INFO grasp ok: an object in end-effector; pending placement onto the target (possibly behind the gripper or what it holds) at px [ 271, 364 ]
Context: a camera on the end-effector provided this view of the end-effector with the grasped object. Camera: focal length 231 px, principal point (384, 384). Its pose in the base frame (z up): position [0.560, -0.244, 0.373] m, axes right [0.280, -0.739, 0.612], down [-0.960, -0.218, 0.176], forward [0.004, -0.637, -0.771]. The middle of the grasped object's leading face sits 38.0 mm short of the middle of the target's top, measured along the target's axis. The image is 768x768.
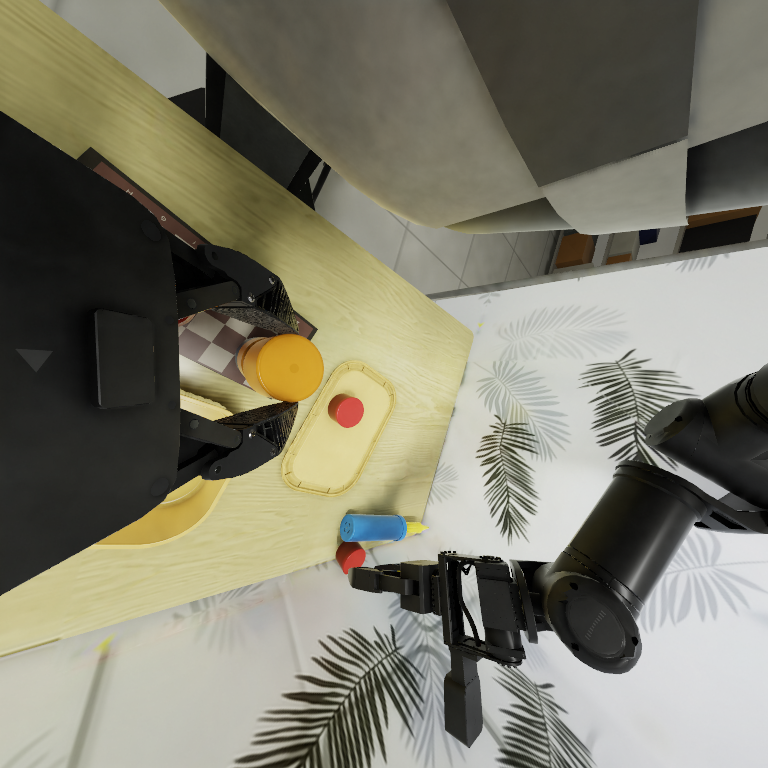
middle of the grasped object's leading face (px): (276, 368)
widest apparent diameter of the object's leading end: 63 px
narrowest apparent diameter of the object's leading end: 59 px
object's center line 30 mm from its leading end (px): (290, 368)
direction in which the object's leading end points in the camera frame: [-0.70, -0.06, 0.71]
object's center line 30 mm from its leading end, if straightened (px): (286, 372)
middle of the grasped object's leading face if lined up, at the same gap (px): (281, 369)
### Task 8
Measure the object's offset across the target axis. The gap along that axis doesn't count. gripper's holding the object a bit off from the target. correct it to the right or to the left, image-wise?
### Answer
to the right
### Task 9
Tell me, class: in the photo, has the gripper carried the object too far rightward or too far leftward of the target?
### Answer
It has carried it too far leftward.
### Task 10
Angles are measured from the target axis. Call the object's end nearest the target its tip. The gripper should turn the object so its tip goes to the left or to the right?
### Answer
So the tip goes to the right.
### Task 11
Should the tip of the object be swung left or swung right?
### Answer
It should be swung right.
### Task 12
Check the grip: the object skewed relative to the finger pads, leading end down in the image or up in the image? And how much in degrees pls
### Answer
up, 0.2°
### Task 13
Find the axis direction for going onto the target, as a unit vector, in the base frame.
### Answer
[0.00, 0.00, -1.00]
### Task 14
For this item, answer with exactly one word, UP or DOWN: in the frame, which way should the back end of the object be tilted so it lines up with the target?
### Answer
DOWN
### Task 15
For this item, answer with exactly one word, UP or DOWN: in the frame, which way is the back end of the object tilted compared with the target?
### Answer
UP
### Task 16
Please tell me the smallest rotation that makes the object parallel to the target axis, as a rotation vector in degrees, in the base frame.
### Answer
[-5, -8, 0]
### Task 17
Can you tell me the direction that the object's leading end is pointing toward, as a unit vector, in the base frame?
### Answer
[-0.14, 0.08, -0.99]
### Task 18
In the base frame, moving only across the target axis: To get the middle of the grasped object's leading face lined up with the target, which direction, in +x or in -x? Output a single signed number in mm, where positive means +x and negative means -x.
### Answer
+0.3
